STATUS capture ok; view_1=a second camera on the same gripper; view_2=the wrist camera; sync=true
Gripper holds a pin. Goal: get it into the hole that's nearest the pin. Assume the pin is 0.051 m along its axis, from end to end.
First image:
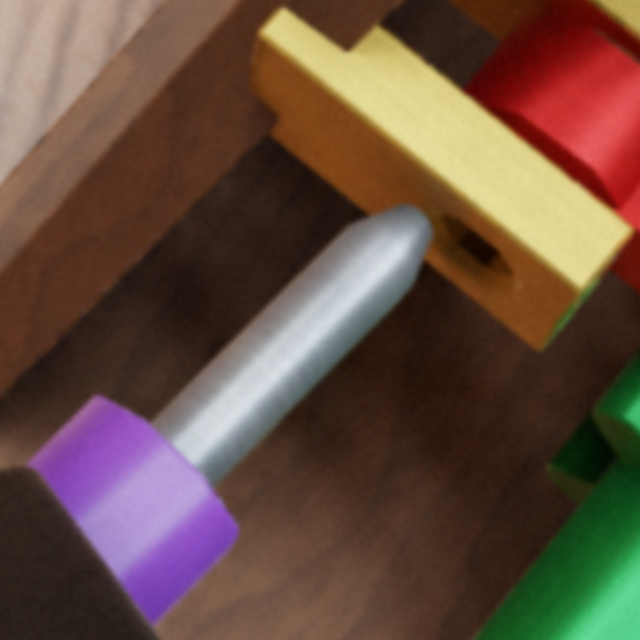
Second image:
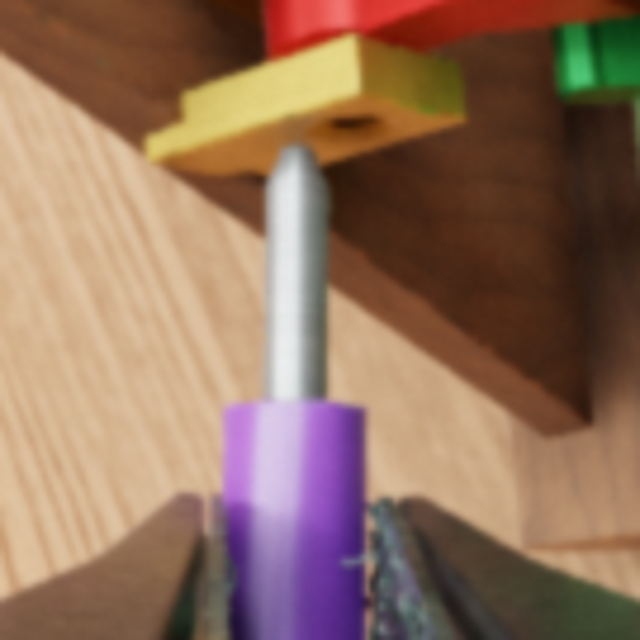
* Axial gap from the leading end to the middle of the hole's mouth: 1.4 mm
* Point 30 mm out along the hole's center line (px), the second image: (378, 441)
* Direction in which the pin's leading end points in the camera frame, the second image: [0.00, -0.97, 0.24]
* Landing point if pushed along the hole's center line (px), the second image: (296, 132)
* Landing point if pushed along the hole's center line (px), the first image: (432, 202)
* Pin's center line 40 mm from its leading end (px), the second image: (293, 574)
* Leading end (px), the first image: (419, 217)
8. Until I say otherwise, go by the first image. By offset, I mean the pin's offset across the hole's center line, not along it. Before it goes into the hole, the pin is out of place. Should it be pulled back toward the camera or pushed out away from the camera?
Pushed out
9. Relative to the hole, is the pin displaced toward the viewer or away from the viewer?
Toward the viewer
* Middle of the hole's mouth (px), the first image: (470, 252)
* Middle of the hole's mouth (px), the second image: (350, 128)
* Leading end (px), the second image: (297, 147)
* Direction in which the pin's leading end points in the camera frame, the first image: [0.69, -0.69, 0.22]
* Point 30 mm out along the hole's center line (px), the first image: (195, 581)
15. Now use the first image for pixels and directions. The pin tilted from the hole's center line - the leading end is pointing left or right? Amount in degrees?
Right, 4.5 degrees
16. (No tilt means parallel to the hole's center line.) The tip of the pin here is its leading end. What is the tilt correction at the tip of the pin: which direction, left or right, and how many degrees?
Left, 4.5°
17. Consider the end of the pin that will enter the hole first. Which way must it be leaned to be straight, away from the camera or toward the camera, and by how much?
Toward the camera, 2.4°
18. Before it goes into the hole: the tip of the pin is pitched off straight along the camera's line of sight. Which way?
Away from the lens
